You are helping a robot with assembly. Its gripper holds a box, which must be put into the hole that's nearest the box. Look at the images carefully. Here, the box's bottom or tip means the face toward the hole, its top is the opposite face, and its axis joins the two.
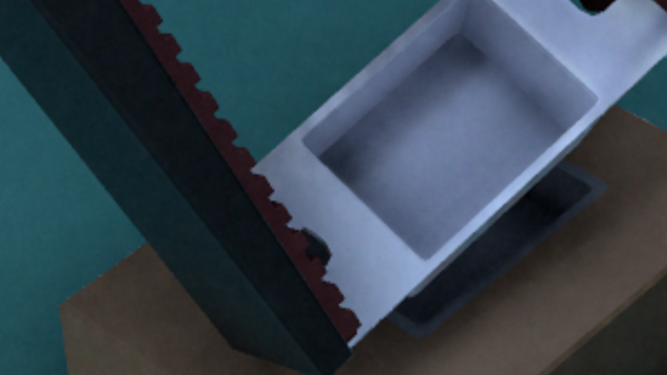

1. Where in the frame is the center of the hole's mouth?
[436, 211]
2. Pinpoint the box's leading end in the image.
[433, 159]
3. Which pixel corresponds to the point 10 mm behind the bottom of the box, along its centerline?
[444, 132]
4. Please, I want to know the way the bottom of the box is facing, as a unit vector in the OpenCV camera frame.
[0.04, 0.34, 0.94]
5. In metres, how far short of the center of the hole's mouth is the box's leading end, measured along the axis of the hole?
0.0091 m
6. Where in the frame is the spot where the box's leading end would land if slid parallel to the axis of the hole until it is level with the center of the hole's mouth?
[433, 209]
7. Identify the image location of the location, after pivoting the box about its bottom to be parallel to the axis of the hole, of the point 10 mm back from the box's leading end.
[434, 101]
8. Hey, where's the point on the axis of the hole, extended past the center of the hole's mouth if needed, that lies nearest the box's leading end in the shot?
[437, 161]
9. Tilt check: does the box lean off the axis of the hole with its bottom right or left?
Left
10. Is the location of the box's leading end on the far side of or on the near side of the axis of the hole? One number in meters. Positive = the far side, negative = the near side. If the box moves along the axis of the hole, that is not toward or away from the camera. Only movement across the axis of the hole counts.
+0.0004
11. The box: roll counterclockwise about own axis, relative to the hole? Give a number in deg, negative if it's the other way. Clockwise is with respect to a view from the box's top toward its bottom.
-1.3
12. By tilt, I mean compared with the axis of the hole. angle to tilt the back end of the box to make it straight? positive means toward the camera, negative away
-27.7°
